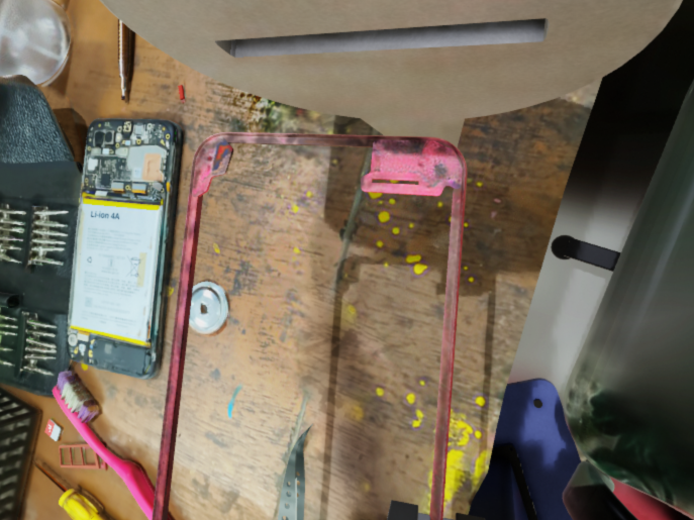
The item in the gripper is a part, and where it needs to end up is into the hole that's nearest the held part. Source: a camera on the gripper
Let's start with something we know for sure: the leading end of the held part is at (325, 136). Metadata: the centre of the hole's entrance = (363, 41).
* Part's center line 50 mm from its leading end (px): (308, 321)
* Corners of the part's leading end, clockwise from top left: (208, 129), (452, 135), (450, 142), (218, 136)
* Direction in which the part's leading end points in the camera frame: [0.09, -0.99, 0.06]
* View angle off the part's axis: 72°
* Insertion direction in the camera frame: [0.11, -0.99, 0.00]
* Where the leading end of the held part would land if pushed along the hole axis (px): (333, 65)
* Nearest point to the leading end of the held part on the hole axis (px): (354, 122)
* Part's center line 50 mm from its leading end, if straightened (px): (305, 319)

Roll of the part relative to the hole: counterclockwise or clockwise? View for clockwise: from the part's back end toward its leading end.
Clockwise

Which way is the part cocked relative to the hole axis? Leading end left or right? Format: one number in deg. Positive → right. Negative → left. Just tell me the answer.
-1

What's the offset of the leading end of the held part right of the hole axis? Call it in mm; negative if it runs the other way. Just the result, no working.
-6.9

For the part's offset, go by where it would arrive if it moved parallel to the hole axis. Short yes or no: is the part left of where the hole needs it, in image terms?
Yes

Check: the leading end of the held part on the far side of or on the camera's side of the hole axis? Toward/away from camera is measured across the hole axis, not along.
Far side

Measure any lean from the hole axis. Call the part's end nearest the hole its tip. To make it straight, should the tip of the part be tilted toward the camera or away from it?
The tip should be tilted 4° toward the camera.

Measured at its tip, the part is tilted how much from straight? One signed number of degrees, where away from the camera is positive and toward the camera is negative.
+4°
